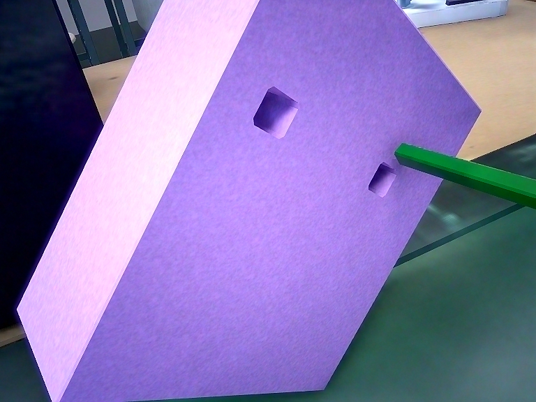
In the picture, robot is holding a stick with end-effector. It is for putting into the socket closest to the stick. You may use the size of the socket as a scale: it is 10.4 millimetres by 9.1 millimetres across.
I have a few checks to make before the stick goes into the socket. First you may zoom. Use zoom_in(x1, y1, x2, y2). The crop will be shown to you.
zoom_in(340, 60, 510, 230)
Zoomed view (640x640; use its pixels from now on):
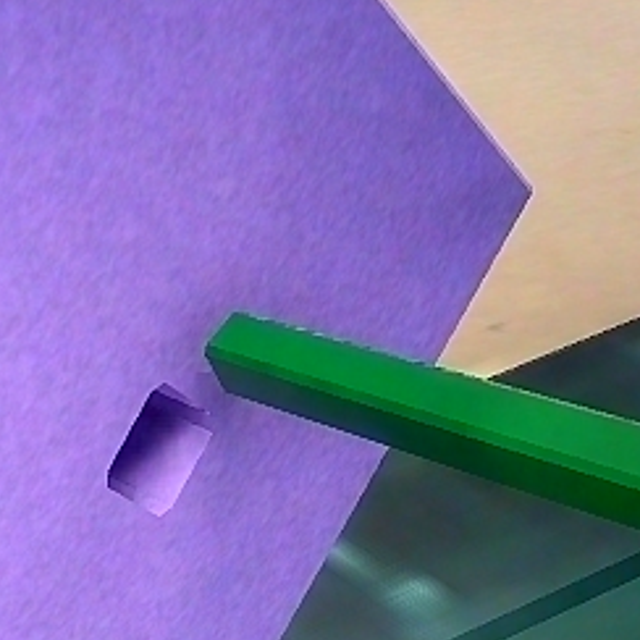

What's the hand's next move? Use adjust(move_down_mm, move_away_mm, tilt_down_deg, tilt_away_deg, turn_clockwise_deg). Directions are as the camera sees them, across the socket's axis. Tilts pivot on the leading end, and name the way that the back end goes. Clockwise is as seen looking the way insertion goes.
adjust(9.0, 1.8, 3, 8, -19)

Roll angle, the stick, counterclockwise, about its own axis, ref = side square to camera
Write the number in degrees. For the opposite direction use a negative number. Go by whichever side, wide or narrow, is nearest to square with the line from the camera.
-30
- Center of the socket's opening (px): x=161, y=451
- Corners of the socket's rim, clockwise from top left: x=158, y=377, x=220, y=420, x=164, y=519, x=100, y=483
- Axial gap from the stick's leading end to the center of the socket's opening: 3.0 mm
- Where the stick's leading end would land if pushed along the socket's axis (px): x=200, y=339
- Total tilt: 8°
